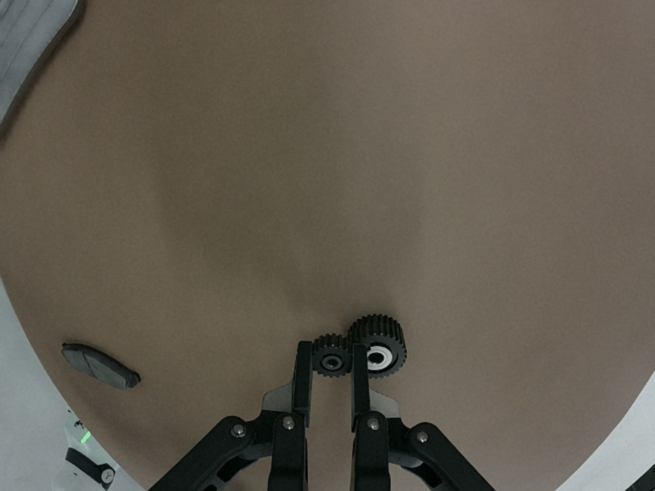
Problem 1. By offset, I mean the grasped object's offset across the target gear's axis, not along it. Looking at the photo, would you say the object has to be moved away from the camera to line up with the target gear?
Yes
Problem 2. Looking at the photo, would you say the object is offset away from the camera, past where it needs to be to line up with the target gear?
No
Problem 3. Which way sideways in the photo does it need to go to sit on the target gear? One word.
right
